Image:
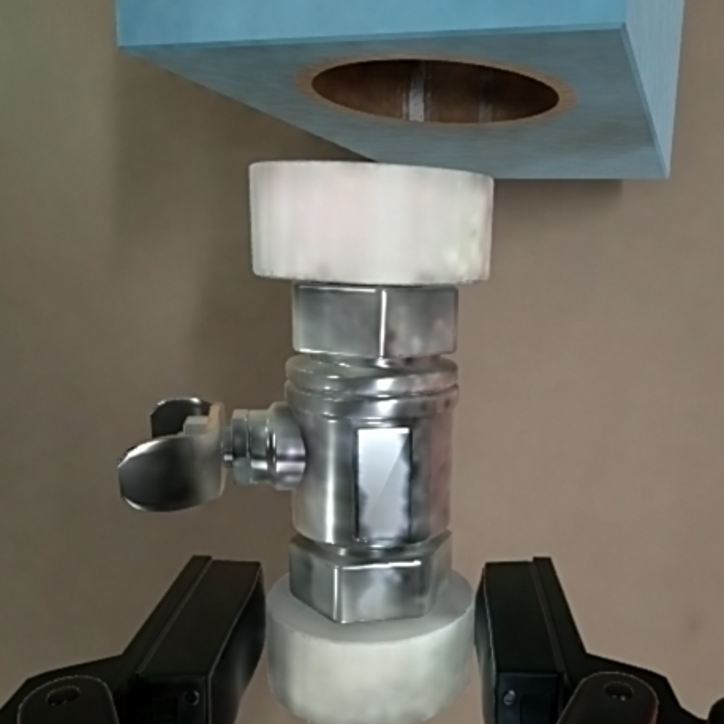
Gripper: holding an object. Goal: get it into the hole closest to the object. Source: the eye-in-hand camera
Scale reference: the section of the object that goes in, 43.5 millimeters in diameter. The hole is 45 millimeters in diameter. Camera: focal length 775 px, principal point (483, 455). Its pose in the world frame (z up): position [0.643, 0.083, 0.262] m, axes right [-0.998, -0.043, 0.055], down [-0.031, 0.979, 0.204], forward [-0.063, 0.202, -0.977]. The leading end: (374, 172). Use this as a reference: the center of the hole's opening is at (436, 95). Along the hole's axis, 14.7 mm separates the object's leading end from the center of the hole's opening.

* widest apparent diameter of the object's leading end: 245 px
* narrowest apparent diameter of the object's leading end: 18 px
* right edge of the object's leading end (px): (493, 179)
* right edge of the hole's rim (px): (557, 104)
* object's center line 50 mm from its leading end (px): (373, 438)
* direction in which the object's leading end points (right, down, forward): [0.04, -0.96, -0.27]
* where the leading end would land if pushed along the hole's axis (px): (375, 86)
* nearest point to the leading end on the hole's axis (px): (434, 179)

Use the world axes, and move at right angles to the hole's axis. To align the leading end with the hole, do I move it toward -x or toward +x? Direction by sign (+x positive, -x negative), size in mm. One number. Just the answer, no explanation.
-10.9

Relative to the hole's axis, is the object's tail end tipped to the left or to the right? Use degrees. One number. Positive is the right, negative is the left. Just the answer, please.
0

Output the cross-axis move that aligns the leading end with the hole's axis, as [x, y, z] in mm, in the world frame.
[-10.9, 0.0, -4.3]

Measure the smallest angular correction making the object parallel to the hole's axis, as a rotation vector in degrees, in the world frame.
[4, 0, 0]

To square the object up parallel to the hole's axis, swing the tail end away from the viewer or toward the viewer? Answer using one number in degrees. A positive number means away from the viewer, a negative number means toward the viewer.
-4

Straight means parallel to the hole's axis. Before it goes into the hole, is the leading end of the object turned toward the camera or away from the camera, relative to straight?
toward

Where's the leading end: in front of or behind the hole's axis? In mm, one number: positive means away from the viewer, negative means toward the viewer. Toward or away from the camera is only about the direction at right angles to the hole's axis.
-3.8

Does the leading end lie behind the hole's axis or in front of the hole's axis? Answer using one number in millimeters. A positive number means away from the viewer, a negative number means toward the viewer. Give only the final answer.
-3.8
